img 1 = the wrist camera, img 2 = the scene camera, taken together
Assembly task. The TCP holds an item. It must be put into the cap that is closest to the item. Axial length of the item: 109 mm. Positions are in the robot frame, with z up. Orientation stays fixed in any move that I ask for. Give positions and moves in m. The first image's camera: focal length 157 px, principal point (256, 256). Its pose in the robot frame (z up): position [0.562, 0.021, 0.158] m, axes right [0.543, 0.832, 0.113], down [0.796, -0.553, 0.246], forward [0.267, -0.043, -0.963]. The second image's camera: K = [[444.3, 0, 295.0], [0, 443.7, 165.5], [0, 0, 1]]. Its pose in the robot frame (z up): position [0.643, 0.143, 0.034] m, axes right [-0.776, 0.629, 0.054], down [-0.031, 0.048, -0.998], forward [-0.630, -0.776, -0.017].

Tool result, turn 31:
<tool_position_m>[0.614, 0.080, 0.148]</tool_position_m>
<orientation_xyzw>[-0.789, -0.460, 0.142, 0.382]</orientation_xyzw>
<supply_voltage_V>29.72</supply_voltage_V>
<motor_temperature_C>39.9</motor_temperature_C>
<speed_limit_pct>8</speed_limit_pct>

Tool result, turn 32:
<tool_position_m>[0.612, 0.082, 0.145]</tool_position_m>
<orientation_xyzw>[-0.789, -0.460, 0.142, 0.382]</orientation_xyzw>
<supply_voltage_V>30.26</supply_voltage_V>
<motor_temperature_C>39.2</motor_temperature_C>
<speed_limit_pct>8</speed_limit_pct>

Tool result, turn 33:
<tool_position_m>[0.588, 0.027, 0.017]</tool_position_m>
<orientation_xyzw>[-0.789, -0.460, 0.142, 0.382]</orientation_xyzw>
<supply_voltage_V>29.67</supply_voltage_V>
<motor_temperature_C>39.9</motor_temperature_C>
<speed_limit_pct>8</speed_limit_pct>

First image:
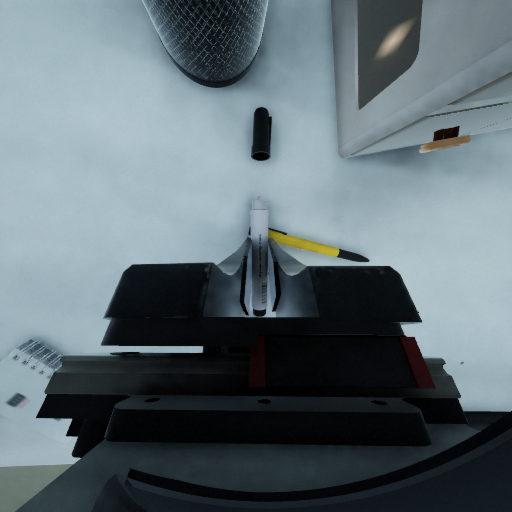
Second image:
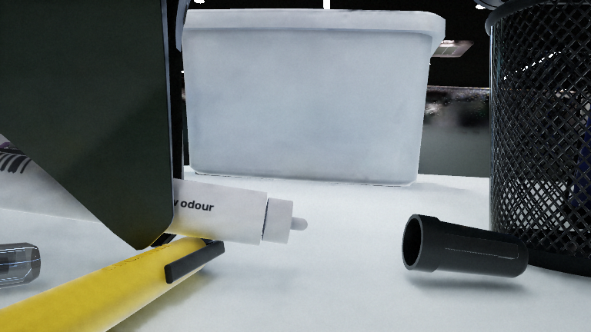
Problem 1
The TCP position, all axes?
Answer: [0.588, 0.027, 0.017]

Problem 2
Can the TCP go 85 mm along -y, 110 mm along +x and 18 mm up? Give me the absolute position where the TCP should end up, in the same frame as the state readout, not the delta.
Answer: [0.698, -0.058, 0.035]

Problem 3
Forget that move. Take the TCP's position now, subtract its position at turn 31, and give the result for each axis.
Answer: [-0.026, -0.053, -0.131]

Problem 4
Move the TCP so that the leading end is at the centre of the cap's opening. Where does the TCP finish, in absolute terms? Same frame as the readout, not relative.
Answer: [0.563, 0.045, 0.014]
